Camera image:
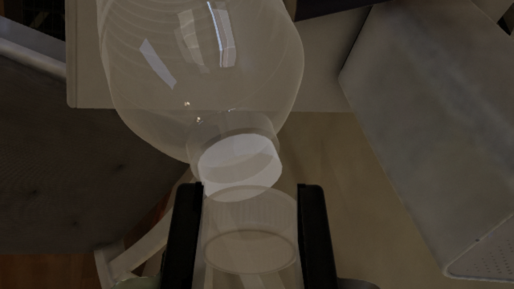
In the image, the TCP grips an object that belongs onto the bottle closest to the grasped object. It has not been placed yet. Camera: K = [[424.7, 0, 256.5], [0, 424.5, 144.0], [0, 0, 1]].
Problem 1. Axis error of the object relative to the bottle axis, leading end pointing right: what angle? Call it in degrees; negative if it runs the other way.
15

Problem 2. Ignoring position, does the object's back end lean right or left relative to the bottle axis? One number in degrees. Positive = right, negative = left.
-15

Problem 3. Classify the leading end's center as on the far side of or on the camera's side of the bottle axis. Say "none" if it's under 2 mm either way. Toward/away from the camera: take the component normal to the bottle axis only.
Far side

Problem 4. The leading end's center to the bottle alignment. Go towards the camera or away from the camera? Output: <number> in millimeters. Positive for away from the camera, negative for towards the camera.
-8.5

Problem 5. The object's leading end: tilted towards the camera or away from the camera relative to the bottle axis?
Away
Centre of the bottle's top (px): [243, 179]
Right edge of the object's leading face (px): [301, 210]
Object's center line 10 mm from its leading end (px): [249, 248]
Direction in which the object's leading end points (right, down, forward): [0.00, -0.74, 0.67]
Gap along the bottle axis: 6.2 mm
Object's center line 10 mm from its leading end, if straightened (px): [260, 248]
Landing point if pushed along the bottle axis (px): [243, 196]
